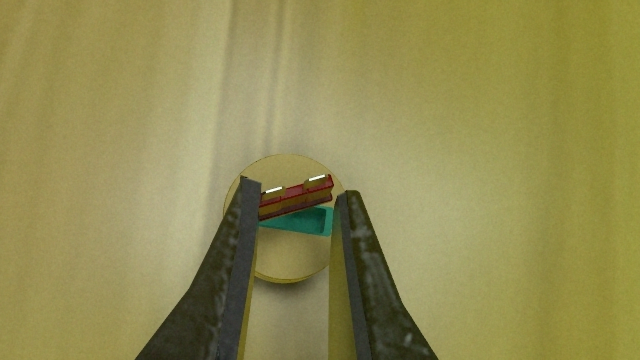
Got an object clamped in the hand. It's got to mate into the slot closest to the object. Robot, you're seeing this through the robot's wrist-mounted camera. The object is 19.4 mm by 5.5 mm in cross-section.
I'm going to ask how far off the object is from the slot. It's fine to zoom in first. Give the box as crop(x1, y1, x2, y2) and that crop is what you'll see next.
crop(210, 140, 350, 280)
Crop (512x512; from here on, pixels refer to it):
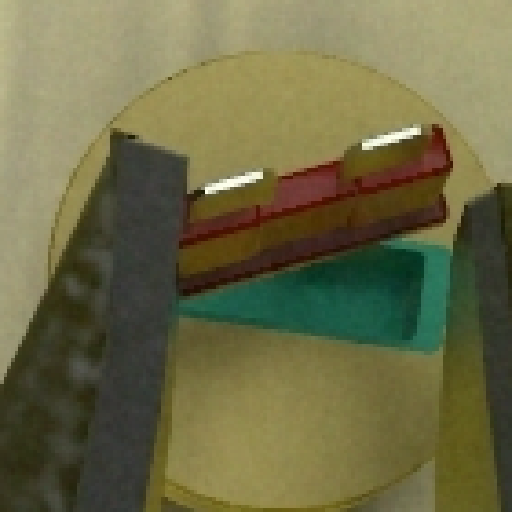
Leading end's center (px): [294, 226]

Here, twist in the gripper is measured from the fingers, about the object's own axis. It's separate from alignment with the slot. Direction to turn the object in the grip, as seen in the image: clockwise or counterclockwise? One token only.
clockwise
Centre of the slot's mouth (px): [283, 276]
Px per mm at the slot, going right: 13.5

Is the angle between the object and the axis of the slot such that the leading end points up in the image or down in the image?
Down

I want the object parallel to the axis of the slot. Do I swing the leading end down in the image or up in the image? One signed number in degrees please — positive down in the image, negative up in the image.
-2
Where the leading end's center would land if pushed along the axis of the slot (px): [276, 275]

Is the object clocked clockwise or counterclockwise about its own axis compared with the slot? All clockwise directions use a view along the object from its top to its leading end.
Counterclockwise

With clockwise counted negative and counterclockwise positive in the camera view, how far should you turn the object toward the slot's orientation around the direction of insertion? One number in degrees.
-25°
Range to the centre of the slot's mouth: 17.3 cm
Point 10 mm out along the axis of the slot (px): [290, 255]

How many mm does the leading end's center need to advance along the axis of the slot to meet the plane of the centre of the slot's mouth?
Hard to tell from nearly end-on: roughly 10 to 29 mm. A look from the side would settle it.
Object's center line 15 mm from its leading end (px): [308, 176]

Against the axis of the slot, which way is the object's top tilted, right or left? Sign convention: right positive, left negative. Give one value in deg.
0
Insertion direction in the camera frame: [-0.10, 0.20, 0.98]
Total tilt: 2°
